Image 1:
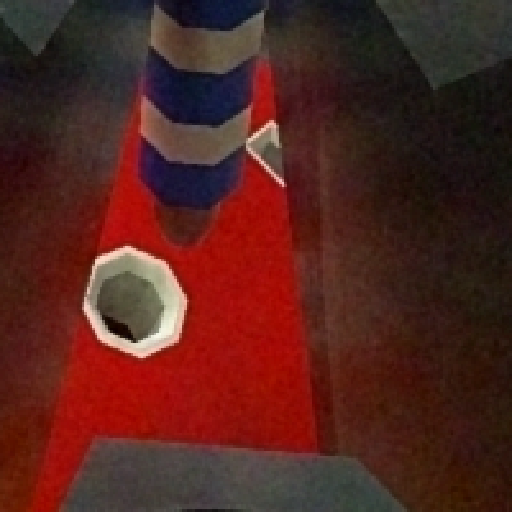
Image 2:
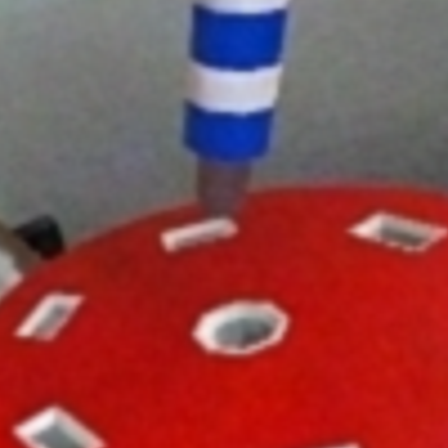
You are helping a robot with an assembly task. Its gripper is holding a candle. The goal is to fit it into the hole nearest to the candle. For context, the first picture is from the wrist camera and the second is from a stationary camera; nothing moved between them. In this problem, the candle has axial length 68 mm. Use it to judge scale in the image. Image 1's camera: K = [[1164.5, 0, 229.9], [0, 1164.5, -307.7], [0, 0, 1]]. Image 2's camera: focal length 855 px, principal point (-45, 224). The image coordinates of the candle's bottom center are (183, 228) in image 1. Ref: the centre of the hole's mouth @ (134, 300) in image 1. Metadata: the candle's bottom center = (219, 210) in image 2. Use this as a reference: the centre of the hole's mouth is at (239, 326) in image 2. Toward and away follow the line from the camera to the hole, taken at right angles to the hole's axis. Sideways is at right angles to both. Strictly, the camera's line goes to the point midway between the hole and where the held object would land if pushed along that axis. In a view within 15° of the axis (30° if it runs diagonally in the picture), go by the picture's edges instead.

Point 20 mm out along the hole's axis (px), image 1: (185, 208)
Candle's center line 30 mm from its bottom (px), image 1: (202, 49)
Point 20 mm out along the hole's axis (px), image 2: (216, 217)
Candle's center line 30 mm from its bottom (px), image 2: (239, 21)
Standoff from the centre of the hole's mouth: 20 mm
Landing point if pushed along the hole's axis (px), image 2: (242, 317)
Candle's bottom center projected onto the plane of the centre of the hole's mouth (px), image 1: (132, 319)
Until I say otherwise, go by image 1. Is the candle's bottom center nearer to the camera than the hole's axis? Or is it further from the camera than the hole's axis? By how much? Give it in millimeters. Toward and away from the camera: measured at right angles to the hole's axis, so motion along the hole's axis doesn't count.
Nearer, 2 mm
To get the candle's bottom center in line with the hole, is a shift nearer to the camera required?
No
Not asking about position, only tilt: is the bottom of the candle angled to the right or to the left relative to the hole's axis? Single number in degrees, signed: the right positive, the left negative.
14.9
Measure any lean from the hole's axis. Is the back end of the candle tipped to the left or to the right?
left
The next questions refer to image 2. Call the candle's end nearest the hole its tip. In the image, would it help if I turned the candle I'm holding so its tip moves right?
Yes
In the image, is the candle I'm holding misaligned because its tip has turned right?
No
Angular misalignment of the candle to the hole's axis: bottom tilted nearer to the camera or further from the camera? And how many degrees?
Further, 4.6 deg
